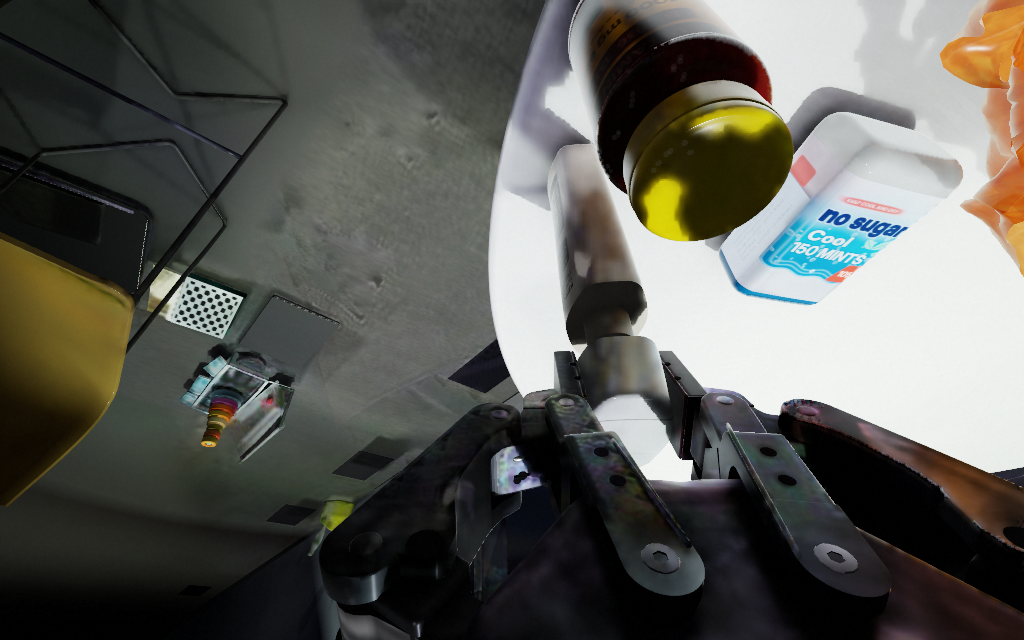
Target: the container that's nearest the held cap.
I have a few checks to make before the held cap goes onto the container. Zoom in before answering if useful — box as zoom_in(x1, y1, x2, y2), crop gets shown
zoom_in(530, 290, 710, 470)
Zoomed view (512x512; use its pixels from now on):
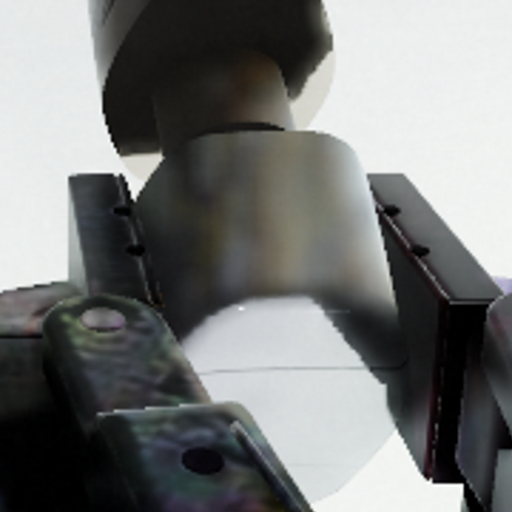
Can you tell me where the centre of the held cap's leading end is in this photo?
(241, 253)
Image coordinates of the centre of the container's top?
(235, 163)
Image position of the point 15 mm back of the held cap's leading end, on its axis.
(262, 357)
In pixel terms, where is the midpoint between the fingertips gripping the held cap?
(228, 246)
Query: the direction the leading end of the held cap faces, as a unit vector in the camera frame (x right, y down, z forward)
[0.00, -0.71, 0.70]
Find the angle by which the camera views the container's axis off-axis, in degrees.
56
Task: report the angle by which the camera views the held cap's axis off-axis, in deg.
54
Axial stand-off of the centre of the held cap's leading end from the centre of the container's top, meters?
0.015 m
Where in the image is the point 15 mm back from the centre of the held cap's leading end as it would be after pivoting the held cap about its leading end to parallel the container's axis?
(265, 363)
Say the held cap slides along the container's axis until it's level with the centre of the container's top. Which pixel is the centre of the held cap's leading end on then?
(221, 157)
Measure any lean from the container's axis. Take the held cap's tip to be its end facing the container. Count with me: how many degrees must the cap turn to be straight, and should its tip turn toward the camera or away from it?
5 degrees, toward the camera.
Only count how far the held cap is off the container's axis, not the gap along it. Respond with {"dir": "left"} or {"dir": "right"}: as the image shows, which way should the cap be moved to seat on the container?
{"dir": "right"}
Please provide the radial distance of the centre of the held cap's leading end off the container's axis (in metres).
0.003
